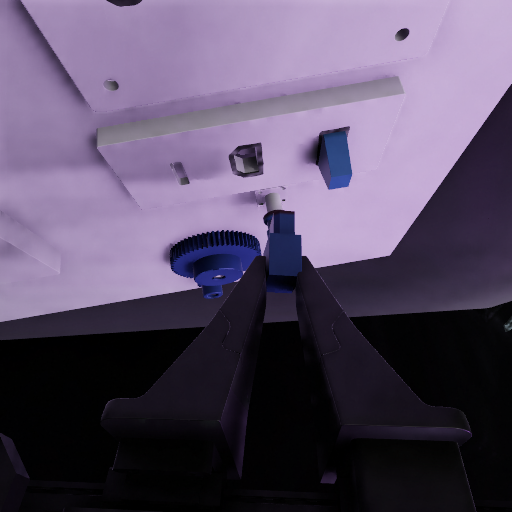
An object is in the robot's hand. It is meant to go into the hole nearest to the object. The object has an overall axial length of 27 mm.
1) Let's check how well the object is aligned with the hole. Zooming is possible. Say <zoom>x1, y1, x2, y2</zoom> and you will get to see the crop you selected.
<zoom>140, 70, 380, 310</zoom>
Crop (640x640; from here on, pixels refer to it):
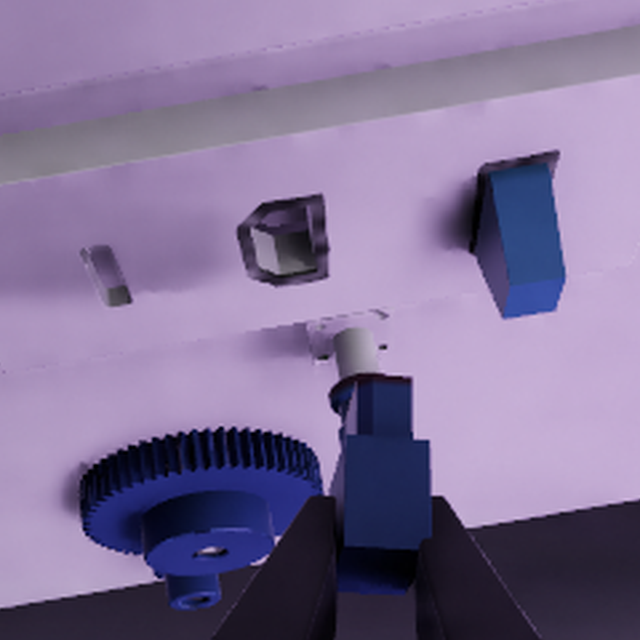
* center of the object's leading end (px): (376, 401)
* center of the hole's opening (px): (284, 245)
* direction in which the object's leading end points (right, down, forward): [0.03, -0.93, 0.37]
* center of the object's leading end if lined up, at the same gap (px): (314, 413)
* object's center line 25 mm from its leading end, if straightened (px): (408, 559)
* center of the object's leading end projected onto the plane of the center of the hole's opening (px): (342, 234)
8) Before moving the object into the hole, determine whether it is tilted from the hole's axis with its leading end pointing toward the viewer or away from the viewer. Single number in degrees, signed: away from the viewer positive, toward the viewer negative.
1
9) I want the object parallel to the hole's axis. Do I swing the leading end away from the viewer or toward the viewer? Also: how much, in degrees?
toward, 1°
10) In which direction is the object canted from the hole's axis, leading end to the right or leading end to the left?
right
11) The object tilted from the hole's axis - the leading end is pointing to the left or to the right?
right
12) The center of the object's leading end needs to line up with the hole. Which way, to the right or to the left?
left
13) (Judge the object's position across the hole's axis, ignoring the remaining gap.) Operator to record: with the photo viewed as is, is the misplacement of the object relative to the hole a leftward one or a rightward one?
Rightward
